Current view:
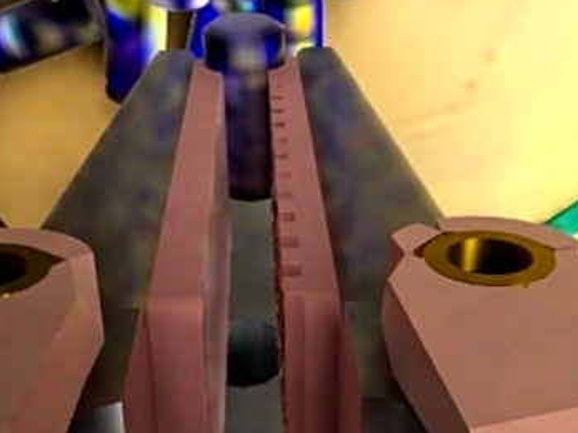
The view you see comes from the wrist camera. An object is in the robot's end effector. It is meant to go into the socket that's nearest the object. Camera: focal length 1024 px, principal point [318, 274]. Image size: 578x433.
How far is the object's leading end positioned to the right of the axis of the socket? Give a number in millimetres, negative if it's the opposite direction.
1.9
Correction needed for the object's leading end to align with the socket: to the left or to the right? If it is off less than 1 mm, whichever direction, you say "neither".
left
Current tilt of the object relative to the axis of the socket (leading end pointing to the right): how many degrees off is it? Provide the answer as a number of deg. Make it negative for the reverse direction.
1
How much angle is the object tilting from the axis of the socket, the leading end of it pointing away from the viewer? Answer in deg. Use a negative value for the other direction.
-10
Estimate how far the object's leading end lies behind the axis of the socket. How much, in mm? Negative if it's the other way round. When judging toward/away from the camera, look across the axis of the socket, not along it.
-1.6
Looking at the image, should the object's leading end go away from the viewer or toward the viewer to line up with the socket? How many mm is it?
away, 1.6 mm
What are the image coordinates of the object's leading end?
[251, 187]
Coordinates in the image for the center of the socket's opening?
[242, 351]
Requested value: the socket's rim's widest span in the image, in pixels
94 px
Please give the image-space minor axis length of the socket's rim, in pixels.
68 px
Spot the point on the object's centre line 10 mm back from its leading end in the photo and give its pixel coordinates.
[246, 101]
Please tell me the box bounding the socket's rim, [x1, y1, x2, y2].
[195, 319, 289, 387]
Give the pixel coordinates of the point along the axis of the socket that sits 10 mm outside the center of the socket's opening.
[239, 294]
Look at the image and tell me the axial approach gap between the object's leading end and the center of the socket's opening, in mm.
27.3 mm
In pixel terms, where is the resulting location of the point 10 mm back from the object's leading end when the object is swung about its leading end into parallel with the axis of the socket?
[248, 109]
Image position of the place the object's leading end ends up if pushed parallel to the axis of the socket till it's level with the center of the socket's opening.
[258, 360]
